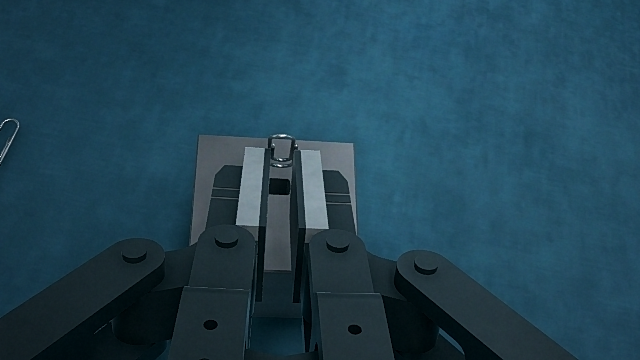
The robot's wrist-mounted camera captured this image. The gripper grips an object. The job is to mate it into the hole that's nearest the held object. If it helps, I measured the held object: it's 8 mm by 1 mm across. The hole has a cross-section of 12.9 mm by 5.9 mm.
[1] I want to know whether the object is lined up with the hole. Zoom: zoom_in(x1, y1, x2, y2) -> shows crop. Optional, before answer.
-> zoom_in(170, 70, 370, 270)
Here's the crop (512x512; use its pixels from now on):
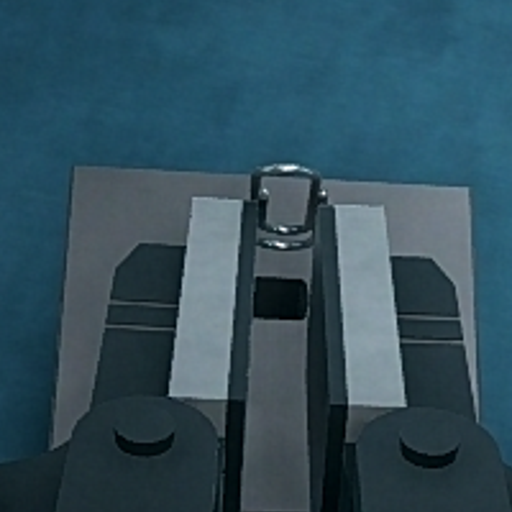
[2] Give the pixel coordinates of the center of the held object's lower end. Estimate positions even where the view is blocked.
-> (282, 247)
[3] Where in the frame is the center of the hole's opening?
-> (256, 297)
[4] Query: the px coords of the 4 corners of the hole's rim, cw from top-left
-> (204, 273), (308, 279), (308, 321), (203, 316)
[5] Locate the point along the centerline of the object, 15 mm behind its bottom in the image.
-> (286, 208)
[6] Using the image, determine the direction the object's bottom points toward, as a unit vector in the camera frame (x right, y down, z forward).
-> [-0.08, 0.25, 0.96]
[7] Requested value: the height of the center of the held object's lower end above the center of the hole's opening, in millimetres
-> 21.8
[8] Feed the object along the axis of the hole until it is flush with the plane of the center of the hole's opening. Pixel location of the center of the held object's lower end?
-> (267, 337)
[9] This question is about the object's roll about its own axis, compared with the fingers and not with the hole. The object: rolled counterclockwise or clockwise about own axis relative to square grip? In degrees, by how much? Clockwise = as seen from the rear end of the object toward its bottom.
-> 0°
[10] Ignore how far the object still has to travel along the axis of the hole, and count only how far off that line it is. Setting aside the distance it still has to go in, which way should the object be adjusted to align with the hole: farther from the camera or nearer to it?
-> Farther
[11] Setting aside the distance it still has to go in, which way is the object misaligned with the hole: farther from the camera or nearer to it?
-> Nearer
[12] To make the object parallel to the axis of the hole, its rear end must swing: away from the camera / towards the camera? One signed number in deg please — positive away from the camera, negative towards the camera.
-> 15
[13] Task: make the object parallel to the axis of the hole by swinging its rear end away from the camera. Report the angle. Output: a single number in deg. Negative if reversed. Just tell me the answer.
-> 15
